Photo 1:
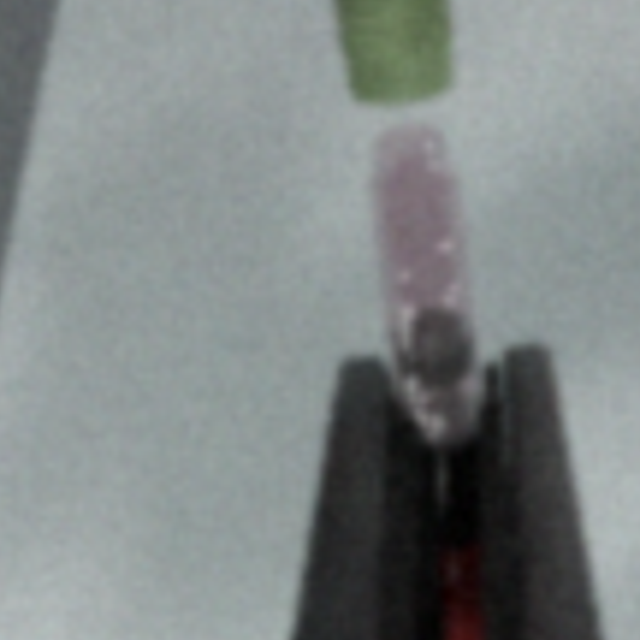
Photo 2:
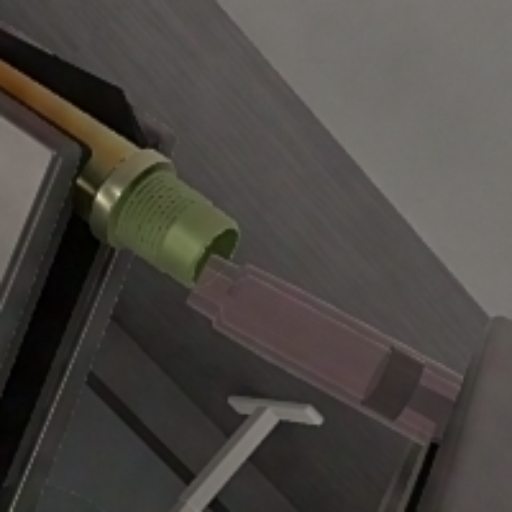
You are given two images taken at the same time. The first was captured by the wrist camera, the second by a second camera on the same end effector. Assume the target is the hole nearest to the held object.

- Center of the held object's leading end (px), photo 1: (409, 145)
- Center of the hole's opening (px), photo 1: (403, 91)
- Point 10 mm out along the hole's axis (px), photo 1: (419, 209)
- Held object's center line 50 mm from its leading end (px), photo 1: (460, 560)
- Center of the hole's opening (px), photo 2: (215, 257)
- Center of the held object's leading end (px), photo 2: (198, 278)
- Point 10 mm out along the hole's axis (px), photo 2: (291, 310)
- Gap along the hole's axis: 2.5 mm
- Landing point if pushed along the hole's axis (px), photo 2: (179, 264)
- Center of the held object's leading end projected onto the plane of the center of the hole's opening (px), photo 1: (405, 114)

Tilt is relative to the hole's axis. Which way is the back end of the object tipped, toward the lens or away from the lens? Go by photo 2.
Away from the lens

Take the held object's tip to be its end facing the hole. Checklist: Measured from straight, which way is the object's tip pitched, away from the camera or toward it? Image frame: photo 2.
The tip is pitched 20° toward the camera.

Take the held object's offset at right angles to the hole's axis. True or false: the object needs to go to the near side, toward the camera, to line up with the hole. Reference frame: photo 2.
False

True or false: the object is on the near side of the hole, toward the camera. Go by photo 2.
True

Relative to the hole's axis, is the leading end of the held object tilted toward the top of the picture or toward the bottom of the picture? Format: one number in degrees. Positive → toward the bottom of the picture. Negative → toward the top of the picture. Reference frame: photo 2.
7

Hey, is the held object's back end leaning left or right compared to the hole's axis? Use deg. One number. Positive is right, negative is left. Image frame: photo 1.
0
